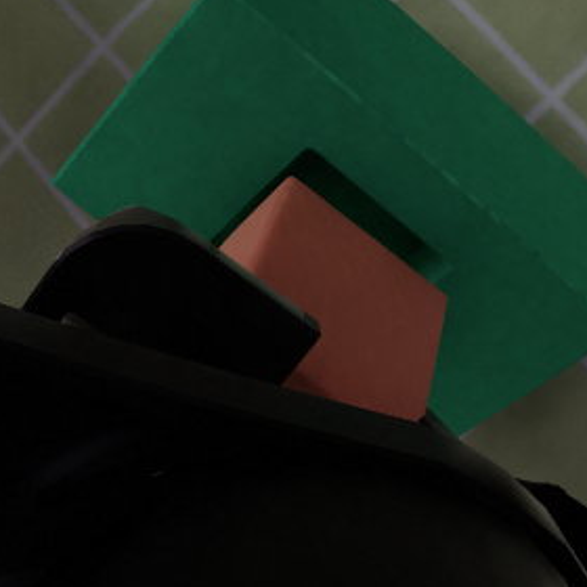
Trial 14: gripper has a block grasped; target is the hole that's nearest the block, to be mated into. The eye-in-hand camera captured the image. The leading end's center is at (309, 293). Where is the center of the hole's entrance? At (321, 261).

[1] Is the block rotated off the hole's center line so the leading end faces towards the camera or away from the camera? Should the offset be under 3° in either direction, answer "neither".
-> neither
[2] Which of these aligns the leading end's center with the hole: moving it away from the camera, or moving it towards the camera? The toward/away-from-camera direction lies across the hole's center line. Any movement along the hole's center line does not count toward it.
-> away
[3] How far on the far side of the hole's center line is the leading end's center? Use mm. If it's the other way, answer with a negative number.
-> -7
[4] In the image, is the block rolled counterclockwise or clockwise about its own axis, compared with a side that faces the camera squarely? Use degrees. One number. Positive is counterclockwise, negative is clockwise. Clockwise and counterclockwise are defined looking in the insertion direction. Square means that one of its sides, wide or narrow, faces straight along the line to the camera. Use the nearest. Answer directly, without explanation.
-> -21.7
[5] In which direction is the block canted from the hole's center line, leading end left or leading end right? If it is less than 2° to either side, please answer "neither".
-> neither
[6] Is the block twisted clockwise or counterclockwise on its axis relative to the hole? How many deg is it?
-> 1.8° counterclockwise
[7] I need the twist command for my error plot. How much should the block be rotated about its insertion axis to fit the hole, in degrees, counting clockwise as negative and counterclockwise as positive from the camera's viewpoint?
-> -1.8°
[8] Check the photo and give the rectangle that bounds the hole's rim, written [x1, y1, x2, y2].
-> [195, 144, 455, 360]
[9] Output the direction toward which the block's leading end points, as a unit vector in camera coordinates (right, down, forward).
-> [0.25, -0.53, 0.81]
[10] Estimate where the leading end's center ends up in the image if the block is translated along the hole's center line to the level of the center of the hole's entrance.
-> (331, 235)
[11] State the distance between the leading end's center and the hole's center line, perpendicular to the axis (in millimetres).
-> 7
